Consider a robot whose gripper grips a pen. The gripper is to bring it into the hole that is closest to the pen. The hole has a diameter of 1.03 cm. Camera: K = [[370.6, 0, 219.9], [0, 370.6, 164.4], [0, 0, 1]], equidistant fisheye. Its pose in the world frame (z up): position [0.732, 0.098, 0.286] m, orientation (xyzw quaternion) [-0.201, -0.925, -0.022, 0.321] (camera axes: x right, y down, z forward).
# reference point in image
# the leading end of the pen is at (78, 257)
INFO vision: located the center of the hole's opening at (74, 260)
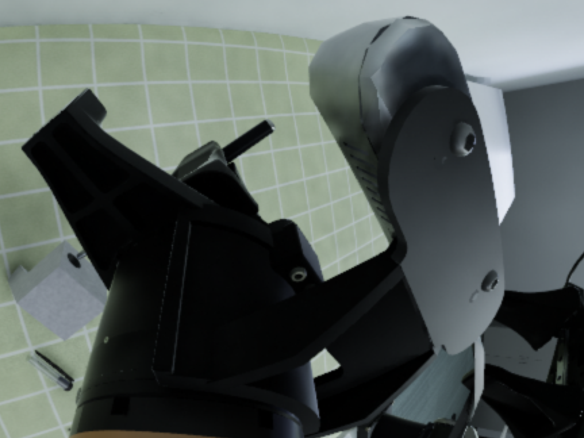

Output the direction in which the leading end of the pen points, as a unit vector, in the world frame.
[0.76, 0.24, -0.60]
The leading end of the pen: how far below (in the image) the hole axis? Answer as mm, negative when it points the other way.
0
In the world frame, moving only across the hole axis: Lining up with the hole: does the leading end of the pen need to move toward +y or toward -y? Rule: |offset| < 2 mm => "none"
none
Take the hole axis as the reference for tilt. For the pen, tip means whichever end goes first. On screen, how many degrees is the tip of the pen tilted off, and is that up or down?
5°, up
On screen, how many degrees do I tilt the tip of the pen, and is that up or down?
5°, down
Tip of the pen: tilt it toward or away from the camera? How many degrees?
Toward, 8°
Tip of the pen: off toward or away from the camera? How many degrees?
Away, 8°
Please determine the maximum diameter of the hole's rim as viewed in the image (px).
17
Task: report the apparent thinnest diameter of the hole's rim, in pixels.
7
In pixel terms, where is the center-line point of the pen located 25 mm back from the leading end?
(108, 235)
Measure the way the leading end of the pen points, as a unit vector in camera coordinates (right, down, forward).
[-0.82, 0.56, 0.07]
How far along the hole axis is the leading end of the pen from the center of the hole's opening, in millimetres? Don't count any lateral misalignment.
4 mm
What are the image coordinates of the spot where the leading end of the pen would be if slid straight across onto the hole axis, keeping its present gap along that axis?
(78, 257)
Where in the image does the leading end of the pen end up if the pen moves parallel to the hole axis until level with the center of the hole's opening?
(73, 260)
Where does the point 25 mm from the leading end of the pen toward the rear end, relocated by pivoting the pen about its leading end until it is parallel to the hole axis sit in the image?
(108, 231)
